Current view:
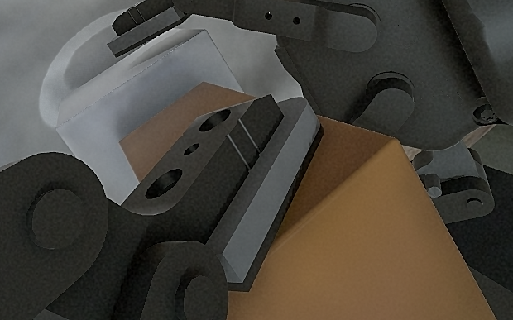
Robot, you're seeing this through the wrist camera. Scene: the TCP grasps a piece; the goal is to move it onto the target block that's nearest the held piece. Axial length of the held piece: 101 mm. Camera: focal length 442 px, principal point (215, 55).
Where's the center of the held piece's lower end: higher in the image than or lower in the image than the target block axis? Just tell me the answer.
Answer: lower
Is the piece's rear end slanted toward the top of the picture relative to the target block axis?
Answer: yes
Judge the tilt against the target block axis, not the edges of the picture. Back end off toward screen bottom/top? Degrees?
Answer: Toward screen top, 1.6°
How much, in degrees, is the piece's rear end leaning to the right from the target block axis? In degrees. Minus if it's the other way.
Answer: 0.8
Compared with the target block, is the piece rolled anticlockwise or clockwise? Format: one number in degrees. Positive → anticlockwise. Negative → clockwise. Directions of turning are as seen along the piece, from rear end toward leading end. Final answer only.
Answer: 0.2
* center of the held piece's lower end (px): (201, 168)
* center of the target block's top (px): (180, 145)
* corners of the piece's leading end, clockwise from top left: (117, 141), (203, 80), (275, 192), (198, 256)
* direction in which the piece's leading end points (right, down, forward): [-0.32, -0.03, 0.95]
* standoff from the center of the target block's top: 8 mm
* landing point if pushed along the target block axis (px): (195, 162)
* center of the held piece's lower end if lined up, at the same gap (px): (184, 151)
